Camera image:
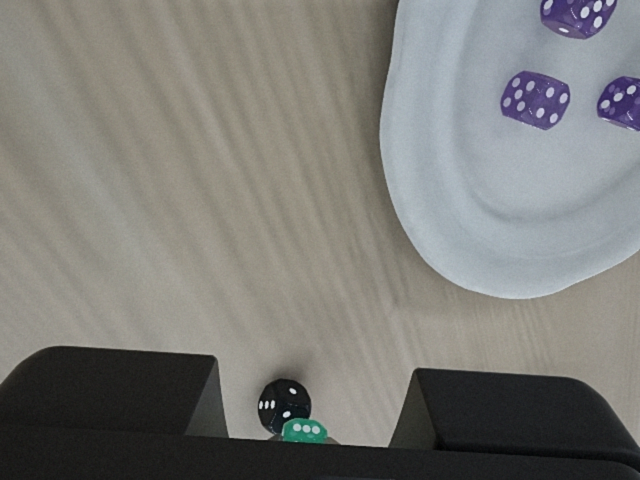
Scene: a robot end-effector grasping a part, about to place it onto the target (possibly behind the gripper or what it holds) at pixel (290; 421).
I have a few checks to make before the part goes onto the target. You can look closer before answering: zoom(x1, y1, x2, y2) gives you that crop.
zoom(240, 360, 360, 480)
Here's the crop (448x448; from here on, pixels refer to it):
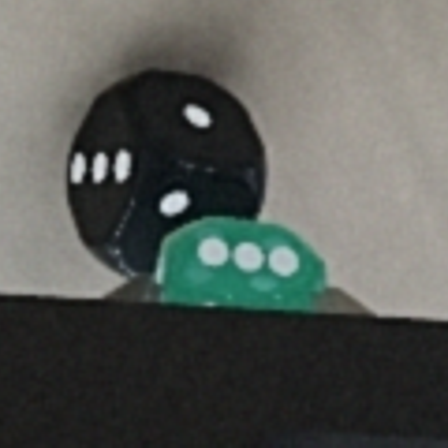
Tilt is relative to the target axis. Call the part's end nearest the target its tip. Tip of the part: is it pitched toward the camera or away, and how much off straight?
Toward, 3°
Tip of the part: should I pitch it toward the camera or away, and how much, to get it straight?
Away, 3°
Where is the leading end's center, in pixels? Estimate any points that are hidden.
(237, 259)
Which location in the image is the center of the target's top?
(188, 231)
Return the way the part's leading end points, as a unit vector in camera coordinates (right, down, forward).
[0.03, -0.59, 0.81]
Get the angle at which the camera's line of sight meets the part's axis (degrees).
58 degrees
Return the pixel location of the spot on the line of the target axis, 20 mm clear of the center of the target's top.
(265, 419)
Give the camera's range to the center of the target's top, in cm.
17.1 cm
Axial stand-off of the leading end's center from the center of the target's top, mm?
4 mm
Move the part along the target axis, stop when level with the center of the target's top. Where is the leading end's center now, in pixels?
(220, 221)
